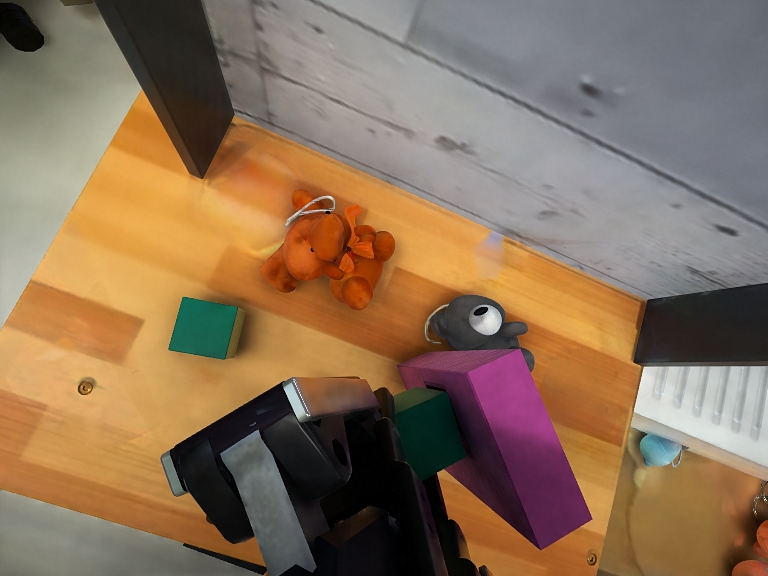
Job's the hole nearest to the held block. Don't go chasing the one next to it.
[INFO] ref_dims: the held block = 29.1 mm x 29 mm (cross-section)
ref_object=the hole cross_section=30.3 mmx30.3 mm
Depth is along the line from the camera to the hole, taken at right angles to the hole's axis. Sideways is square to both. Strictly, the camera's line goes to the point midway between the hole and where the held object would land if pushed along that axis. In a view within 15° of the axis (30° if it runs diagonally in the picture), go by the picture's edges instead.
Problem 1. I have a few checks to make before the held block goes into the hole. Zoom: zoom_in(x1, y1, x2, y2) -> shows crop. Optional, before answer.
zoom_in(380, 340, 510, 470)
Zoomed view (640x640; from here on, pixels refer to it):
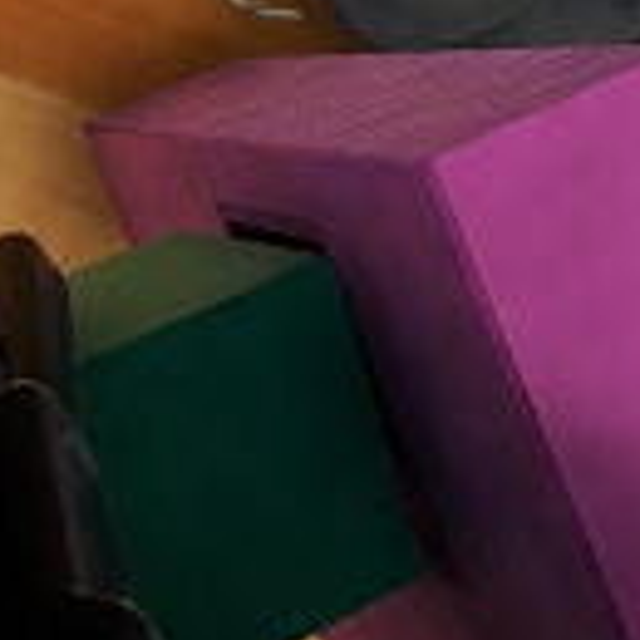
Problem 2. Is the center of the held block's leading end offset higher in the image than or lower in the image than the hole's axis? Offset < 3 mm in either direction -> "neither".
neither
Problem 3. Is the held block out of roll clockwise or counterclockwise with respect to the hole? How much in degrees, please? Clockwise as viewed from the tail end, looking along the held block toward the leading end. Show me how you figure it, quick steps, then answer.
Across its leading end, its midline runs from [250, 239] to [339, 538]
Matched to the hole, that would run from [243, 238] to [346, 541]
So it's rolled about 5° clockwise
Final answer: 5 degrees clockwise
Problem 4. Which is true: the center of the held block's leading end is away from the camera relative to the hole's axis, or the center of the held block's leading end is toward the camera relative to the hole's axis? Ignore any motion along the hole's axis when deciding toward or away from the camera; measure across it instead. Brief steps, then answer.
Leading end at [294, 388], hole at [327, 377]
Gap along the axis ≈ 4.7 mm
Pushed straight in, it lands at [338, 367]
Its miss has a component of 13.9 px toward the camera
Scale that way ≈ 2.64 px/mm
Offset = 13.9 / 2.64 = 5.3 mm
Final answer: toward
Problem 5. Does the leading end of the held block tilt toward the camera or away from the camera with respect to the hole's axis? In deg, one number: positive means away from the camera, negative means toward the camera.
12
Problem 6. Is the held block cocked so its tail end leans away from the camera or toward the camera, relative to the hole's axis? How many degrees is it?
12 degrees toward
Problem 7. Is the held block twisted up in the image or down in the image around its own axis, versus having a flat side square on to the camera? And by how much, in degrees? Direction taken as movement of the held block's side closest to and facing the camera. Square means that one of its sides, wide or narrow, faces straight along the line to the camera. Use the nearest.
20 degrees down
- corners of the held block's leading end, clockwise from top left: [178, 226], [333, 253], [429, 577], [261, 505]
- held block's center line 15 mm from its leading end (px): [159, 452]
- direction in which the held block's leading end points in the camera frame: [0.88, -0.25, 0.41]
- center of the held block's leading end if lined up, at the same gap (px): [284, 397]
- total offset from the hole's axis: 5.3 mm
